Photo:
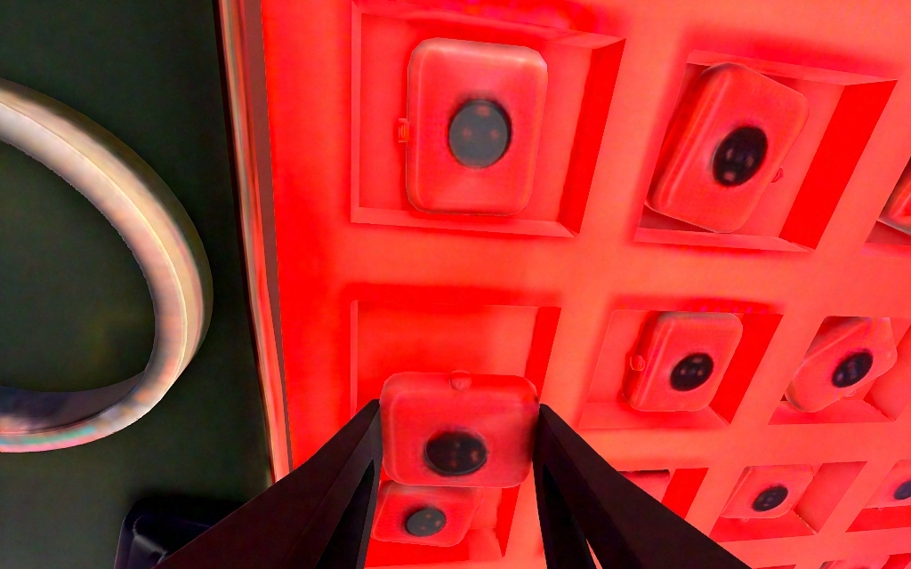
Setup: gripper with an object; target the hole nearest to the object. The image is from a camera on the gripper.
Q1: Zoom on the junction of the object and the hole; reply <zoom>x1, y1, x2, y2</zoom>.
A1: <zoom>220, 199, 590, 569</zoom>
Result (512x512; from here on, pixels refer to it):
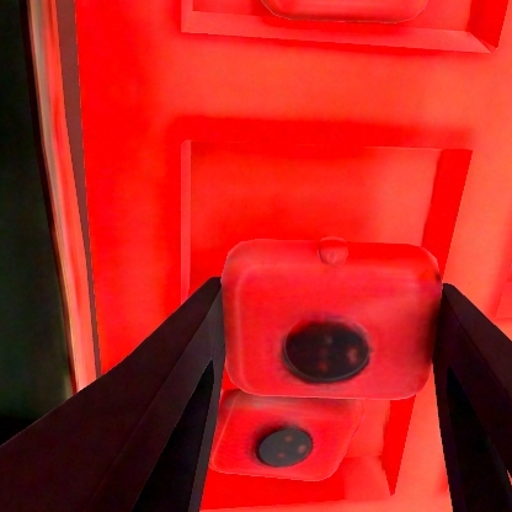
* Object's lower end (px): (330, 307)
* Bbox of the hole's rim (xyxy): [179, 138, 474, 324]
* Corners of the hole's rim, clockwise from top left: (180, 138), (474, 148), (433, 319), (179, 324)
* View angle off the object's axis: 43 degrees
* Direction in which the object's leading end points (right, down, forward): [0.02, -0.41, 0.91]
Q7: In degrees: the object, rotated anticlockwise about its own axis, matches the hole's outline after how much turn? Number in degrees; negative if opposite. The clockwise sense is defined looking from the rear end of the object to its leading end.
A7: -5
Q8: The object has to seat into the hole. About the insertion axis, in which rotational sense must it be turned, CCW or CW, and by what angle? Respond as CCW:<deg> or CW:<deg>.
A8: CW:5
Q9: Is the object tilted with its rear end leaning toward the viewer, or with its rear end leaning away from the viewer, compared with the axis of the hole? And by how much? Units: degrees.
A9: Toward, 2 degrees
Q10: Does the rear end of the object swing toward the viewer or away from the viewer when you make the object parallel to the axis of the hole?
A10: Away
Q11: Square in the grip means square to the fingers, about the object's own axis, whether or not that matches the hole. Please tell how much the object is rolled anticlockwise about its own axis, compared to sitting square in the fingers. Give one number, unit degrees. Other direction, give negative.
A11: 0
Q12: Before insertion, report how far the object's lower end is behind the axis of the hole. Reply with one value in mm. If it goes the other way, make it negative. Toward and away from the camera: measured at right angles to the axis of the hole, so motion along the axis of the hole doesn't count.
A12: 5
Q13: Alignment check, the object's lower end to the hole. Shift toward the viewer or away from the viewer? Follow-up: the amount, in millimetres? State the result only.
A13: Toward, 5 mm
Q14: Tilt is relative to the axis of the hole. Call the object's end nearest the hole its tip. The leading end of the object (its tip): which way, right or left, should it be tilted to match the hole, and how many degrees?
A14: Left, 9°
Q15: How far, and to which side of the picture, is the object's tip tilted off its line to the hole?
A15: 9° to the right
